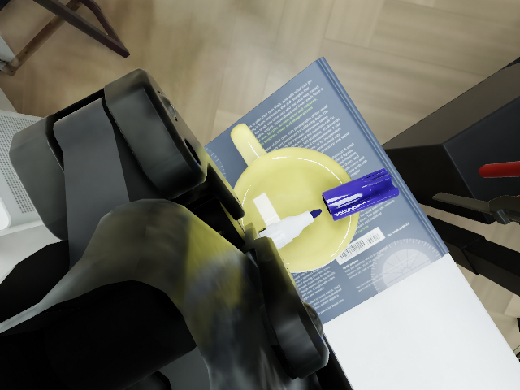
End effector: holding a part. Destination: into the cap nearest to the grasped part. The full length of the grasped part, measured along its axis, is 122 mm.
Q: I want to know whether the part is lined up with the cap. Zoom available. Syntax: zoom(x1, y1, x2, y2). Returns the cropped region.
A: zoom(270, 150, 370, 250)
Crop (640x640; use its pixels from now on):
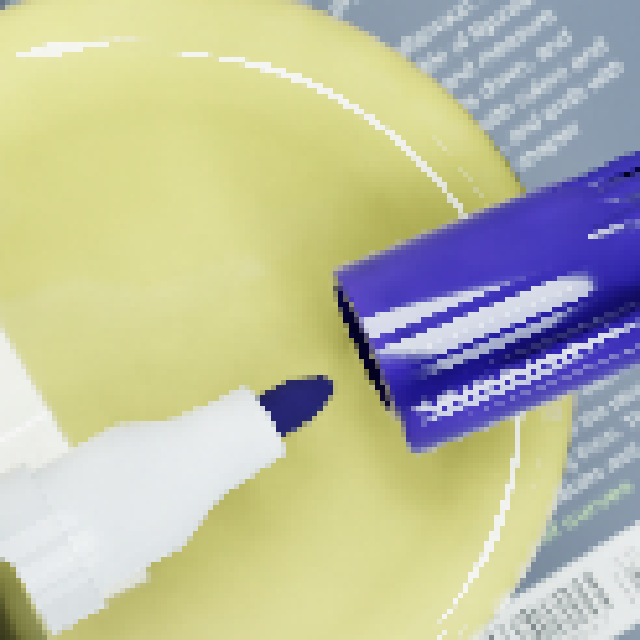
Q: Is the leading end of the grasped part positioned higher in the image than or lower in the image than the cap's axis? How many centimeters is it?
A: Lower, 0.20 cm
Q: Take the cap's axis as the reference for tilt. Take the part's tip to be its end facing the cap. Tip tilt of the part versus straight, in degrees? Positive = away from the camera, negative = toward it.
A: +9.3°
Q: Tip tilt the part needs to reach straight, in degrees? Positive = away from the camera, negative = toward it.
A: -9.3°
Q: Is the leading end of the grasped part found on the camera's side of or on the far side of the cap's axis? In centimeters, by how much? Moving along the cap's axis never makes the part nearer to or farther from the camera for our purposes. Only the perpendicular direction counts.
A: Hard to tell from this view: somewhere between 1.80 cm to the camera's side and 0.40 cm to the far side. I'd look again from closer, or from another side.
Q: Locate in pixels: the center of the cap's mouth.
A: [362, 346]
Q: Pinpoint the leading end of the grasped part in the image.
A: [333, 381]
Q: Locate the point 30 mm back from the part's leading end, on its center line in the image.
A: [50, 540]
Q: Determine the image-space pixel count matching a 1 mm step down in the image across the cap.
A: 10.6
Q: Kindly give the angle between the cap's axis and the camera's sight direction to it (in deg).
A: 84.8°
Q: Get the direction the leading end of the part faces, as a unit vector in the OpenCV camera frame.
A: [0.87, -0.49, 0.02]
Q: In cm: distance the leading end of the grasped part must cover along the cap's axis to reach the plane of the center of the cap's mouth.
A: 0.40 cm
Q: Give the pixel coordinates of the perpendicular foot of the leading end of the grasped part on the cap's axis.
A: [321, 362]
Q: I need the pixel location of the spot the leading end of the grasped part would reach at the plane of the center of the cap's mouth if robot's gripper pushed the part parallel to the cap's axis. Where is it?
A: [375, 364]
